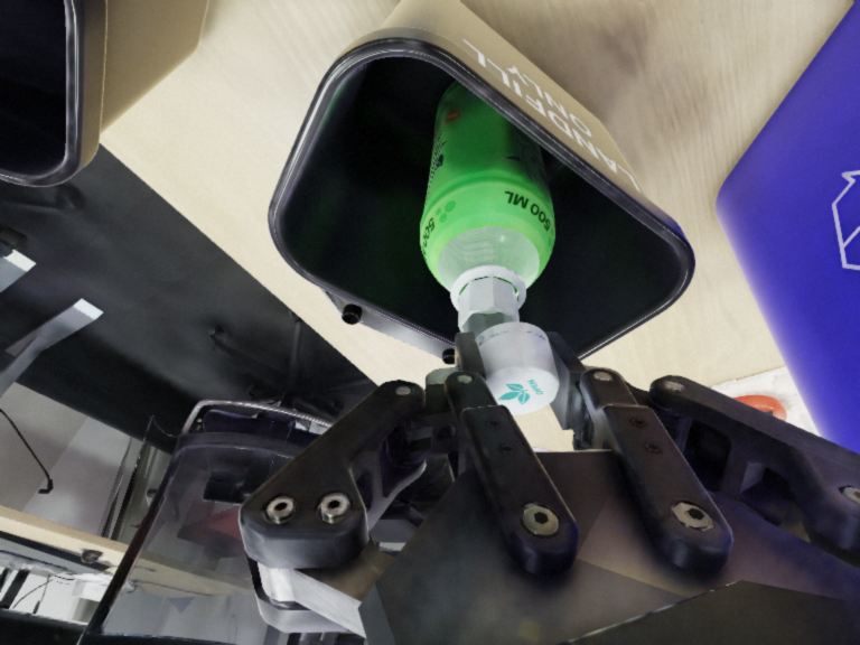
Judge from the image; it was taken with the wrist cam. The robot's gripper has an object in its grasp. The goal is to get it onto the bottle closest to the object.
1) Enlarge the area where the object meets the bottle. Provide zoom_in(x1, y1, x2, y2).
zoom_in(430, 260, 610, 440)
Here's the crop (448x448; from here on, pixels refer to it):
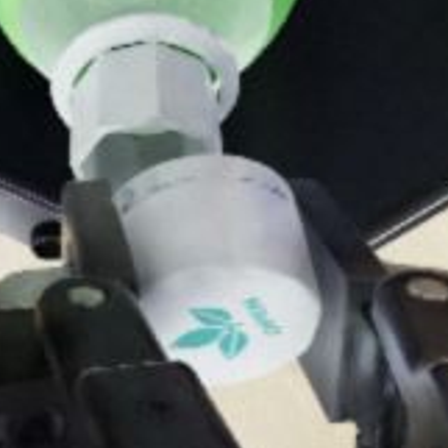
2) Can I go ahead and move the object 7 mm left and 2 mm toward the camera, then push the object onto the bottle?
Not yet. Swing the object's back end 5 deg left, pivoting on its leading end. Then make that move, and slide it straight on.
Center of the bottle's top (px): [147, 170]
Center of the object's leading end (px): [196, 219]
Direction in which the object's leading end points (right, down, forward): [-0.02, -0.71, 0.70]
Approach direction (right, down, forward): [0.07, -0.73, 0.67]
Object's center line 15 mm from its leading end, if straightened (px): [201, 300]
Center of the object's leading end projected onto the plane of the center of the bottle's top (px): [193, 175]
